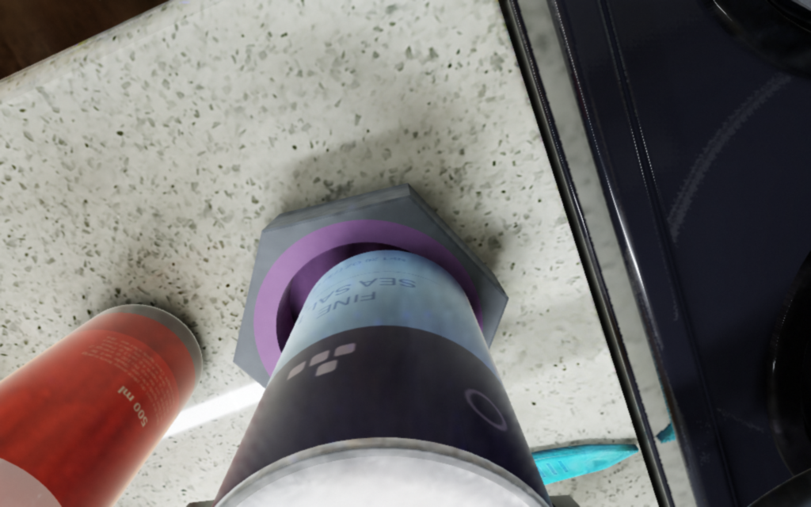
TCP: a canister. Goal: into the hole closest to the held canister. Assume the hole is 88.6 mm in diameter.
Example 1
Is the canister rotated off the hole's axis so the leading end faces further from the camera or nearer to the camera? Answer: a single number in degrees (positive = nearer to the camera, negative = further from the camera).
0
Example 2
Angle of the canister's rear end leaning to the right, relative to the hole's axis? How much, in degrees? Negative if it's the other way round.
1
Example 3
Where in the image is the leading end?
[387, 334]
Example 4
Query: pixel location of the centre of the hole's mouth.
[369, 331]
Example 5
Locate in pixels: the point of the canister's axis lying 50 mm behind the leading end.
[387, 392]
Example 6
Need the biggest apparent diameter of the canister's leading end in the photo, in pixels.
175 px
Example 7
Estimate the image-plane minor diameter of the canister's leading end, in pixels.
160 px
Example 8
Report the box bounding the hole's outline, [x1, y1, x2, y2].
[276, 242, 460, 410]
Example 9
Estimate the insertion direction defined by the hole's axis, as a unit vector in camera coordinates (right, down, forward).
[-0.02, -0.29, 0.96]
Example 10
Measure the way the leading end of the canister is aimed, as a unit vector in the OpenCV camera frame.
[-0.03, -0.28, 0.96]
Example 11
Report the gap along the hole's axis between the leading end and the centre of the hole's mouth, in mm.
2 mm
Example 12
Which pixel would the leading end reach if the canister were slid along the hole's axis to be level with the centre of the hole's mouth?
[387, 332]
